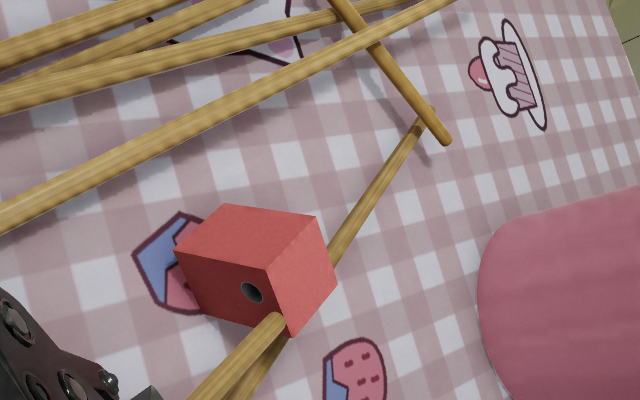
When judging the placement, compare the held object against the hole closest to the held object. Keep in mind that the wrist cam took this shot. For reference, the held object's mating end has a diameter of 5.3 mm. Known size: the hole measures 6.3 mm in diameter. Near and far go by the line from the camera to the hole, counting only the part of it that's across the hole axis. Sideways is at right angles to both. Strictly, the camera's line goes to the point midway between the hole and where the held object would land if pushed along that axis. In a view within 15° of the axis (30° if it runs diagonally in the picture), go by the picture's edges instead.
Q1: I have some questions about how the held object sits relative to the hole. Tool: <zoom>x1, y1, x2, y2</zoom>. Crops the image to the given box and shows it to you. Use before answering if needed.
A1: <zoom>210, 240, 370, 400</zoom>
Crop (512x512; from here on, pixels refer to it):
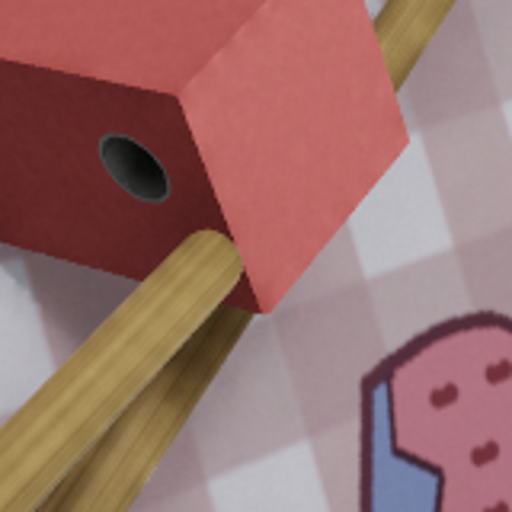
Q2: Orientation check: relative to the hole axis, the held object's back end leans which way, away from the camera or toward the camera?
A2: Toward
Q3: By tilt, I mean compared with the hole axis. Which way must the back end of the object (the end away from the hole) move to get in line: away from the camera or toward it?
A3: Away from the camera
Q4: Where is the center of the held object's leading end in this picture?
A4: [220, 251]
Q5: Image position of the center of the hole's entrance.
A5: [134, 168]
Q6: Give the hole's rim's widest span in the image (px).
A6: 80 px
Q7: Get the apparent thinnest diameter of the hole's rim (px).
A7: 41 px
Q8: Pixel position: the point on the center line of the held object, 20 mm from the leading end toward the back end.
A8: [73, 408]
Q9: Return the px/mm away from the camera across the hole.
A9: 6.4
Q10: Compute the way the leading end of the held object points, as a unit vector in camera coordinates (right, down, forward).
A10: [0.48, -0.43, 0.77]
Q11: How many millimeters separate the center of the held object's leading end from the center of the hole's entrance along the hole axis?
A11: 2 mm
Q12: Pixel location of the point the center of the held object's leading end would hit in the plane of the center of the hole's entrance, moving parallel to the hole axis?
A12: [237, 232]
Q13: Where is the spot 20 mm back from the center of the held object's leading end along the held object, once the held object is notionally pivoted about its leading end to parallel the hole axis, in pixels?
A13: [60, 436]
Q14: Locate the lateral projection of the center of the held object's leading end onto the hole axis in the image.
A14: [116, 187]
